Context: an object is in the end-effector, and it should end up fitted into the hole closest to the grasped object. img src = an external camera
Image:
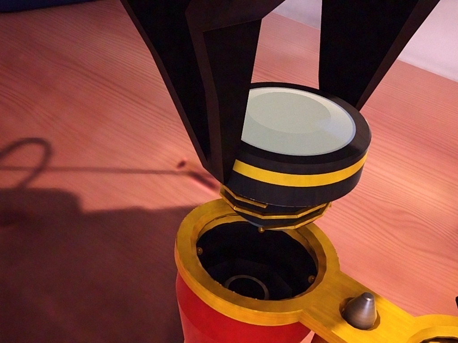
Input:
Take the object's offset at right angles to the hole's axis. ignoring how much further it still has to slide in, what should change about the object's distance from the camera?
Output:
make it closer
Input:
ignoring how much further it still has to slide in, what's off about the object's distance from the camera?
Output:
it's too far
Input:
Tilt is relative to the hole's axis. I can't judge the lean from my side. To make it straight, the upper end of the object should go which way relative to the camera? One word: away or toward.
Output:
away
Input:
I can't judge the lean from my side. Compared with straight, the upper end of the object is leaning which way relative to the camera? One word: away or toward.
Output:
toward
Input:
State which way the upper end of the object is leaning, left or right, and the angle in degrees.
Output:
Left, 5.2 degrees
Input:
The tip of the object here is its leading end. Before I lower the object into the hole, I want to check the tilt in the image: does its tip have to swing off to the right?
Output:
No
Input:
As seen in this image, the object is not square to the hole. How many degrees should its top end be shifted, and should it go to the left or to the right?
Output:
5.2 degrees, to the right
